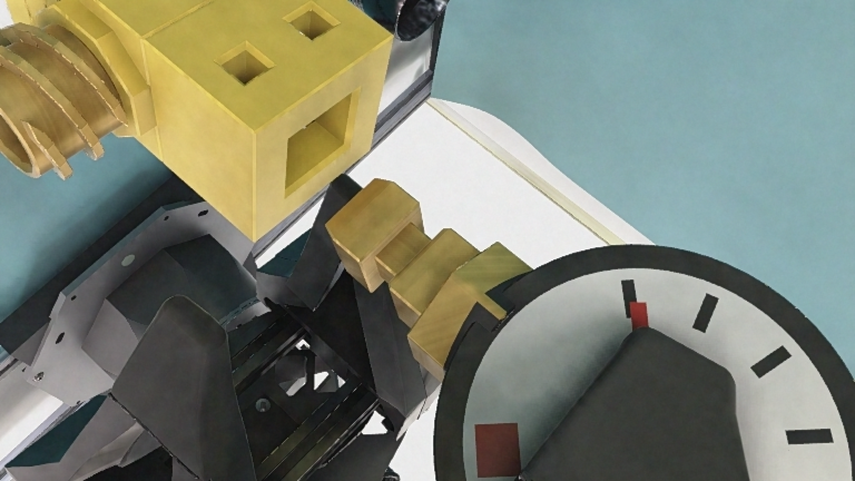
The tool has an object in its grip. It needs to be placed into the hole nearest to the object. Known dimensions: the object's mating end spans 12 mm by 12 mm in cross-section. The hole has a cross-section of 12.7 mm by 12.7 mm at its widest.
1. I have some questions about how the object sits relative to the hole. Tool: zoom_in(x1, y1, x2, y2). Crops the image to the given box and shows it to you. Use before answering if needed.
zoom_in(230, 0, 670, 440)
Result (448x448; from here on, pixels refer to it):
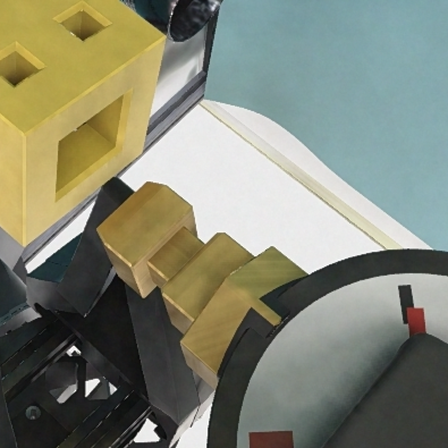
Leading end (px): (127, 219)
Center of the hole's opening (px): (93, 146)
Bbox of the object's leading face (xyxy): [92, 175, 158, 261]
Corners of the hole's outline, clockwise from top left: (61, 141), (129, 91), (120, 150), (57, 198)
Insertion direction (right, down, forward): [-0.75, -0.62, 0.21]
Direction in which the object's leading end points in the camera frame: [-0.73, -0.60, 0.33]
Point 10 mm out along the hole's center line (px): (145, 189)
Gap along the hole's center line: 9 mm
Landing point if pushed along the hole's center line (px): (81, 181)
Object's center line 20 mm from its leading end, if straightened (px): (233, 308)

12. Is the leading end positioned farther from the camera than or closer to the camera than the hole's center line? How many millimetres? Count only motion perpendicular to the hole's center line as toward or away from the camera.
5 mm farther

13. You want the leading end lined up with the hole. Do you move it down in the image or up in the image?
Up

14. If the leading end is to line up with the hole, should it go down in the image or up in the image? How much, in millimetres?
5 mm up

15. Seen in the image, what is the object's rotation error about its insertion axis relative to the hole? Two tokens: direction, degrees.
anticlockwise 15

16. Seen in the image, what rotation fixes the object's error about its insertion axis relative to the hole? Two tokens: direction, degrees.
clockwise 15

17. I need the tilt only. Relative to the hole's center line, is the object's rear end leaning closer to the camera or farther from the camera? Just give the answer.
Closer

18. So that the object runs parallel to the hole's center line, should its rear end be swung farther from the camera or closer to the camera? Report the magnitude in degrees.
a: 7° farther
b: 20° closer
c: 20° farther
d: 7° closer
a

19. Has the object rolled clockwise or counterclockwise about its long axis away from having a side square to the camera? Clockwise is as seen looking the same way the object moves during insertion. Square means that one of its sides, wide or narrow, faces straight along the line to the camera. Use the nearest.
Clockwise
